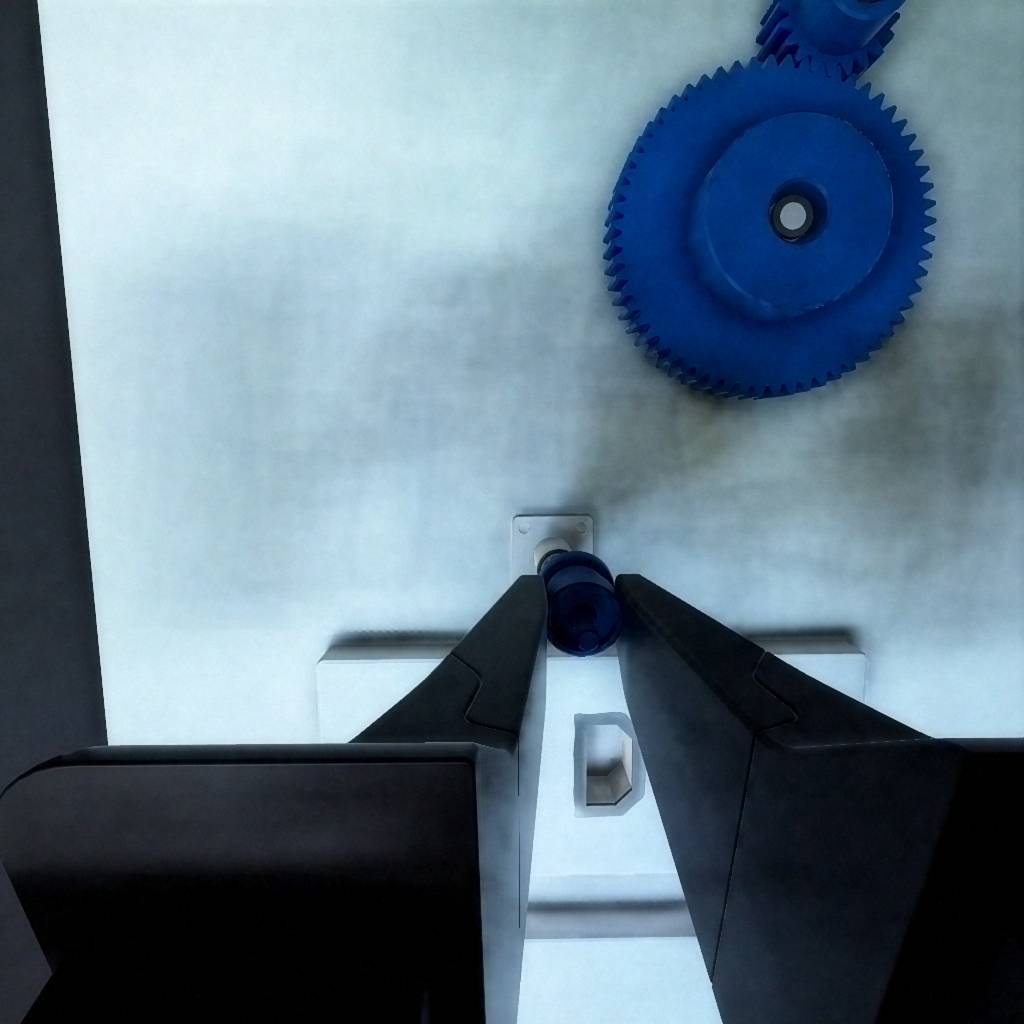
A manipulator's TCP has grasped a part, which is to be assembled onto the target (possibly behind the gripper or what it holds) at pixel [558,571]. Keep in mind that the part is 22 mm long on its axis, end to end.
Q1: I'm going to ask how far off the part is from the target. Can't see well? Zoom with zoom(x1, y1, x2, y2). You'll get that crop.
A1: zoom(500, 490, 650, 640)
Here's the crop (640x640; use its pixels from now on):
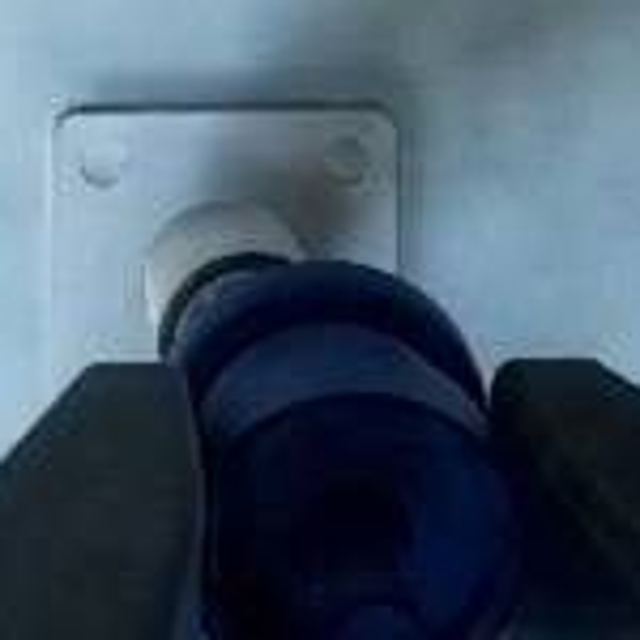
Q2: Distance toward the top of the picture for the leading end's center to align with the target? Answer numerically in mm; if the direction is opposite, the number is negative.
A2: 3
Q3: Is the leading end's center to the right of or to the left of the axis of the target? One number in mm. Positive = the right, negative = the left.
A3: 3
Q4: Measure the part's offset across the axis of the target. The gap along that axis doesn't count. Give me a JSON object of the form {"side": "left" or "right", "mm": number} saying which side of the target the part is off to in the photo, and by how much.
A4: {"side": "right", "mm": 3}
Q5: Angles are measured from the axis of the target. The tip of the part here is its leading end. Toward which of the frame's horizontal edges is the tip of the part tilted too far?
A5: Toward the top edge
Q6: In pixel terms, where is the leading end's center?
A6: (317, 413)
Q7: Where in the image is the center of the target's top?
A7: (251, 345)
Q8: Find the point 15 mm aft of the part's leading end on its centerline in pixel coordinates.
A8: (355, 557)
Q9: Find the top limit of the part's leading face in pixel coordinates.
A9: (322, 255)
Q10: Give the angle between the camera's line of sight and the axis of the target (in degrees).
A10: 13.4
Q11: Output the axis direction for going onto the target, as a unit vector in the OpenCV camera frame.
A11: [-0.01, -0.12, 0.99]
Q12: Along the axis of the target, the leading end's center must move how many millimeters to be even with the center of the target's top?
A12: Can't tell exactly from nearly end-on: about 0 to 8 mm. A look from the side would help.
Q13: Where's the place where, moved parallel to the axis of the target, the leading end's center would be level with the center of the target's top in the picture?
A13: (312, 402)
